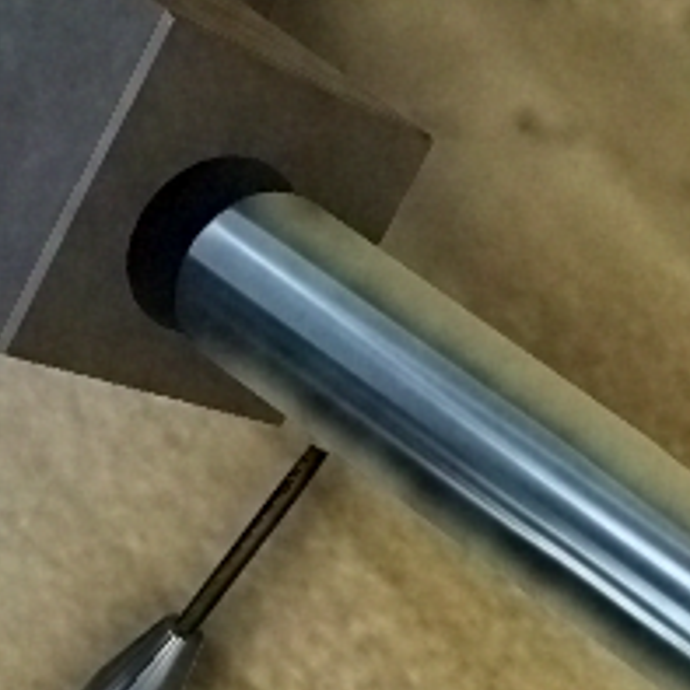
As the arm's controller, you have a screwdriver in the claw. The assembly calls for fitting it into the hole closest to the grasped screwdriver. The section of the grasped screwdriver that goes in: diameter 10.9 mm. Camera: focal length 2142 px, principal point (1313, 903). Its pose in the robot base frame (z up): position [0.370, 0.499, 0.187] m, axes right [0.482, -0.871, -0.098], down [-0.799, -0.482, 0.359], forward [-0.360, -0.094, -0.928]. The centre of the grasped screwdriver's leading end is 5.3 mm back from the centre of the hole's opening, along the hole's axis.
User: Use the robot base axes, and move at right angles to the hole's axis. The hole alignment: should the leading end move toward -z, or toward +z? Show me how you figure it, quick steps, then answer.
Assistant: Move toward the bottom of the picture ≈ -0.1 mm, along [-0.91, 0.14, 0.40]
Move away from the viewer ≈ 2.2 mm, along [-0.43, -0.30, -0.86]
z: -0.1 × 0.4 + 2.2 × -0.86 = -1.9 mm
Answer: -z

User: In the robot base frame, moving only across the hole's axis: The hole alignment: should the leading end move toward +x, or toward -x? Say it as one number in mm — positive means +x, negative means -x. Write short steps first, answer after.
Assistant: Move toward the bottom of the picture ≈ -0.1 mm, along [-0.91, 0.14, 0.40]
Move away from the viewer ≈ 2.2 mm, along [-0.43, -0.30, -0.86]
x: -0.1 × -0.91 + 2.2 × -0.43 = -0.9 mm
Answer: -0.9

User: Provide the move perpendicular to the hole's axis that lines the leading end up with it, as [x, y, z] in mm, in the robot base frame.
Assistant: [-0.9, -0.7, -1.9]

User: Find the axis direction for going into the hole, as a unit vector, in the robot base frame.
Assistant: [0.00, 0.94, -0.33]

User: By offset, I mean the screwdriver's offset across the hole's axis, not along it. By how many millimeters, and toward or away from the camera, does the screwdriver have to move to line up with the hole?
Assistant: 2.2 mm away from the camera.

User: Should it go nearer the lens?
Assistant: No
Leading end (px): (255, 275)
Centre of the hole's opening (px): (217, 246)
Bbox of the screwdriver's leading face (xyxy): [169, 188, 335, 360]
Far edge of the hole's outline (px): (277, 291)
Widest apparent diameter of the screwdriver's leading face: 188 px
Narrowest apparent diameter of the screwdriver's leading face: 147 px
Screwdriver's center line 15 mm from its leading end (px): (439, 408)
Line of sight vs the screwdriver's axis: 47 degrees
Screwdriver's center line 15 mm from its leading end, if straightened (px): (438, 412)
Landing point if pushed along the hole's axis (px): (193, 229)
